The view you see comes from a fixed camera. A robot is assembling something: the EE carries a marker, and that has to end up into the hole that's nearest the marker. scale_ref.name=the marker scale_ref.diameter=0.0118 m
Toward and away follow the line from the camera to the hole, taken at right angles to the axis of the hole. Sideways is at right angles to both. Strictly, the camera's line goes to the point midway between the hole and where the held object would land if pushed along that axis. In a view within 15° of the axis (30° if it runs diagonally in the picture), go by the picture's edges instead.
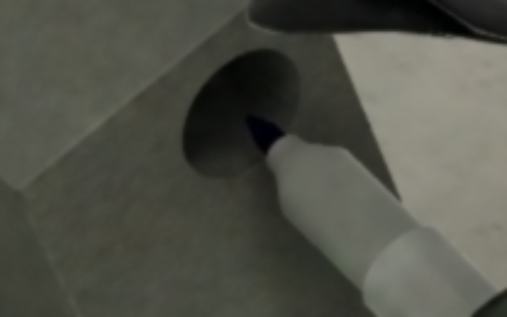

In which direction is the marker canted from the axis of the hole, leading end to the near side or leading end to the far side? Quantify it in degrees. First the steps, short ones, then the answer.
If it were straight, the marker would be seen about 50° from end-on
It's seen about 56° from end-on
Its back end leans 56 - 50 = 6° to the far side, so its leading end points to the near side
Final answer: near side, 6°
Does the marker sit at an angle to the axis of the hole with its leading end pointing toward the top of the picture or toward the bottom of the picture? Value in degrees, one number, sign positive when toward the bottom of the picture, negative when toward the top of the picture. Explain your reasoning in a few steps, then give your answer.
Leading end at [246, 116]
30 mm back along its center line: [403, 269]
If it were straight, that would be at [406, 244]
The difference has a component of 21.3 px toward the bottom of the picture
At about 8.87 px/mm, that's 21.3 / 8.87 = 2.4 mm
Its back end leans asin(2.4 / 30) = 5° that way, so its leading end points toward the top of the picture
Final answer: -5
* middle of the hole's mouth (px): [241, 114]
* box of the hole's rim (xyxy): [182, 48, 300, 178]
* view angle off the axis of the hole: 50°
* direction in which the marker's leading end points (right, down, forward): [-0.61, -0.59, 0.54]
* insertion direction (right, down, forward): [-0.62, -0.49, 0.61]
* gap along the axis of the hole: 1.0 mm
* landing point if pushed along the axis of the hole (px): [241, 112]
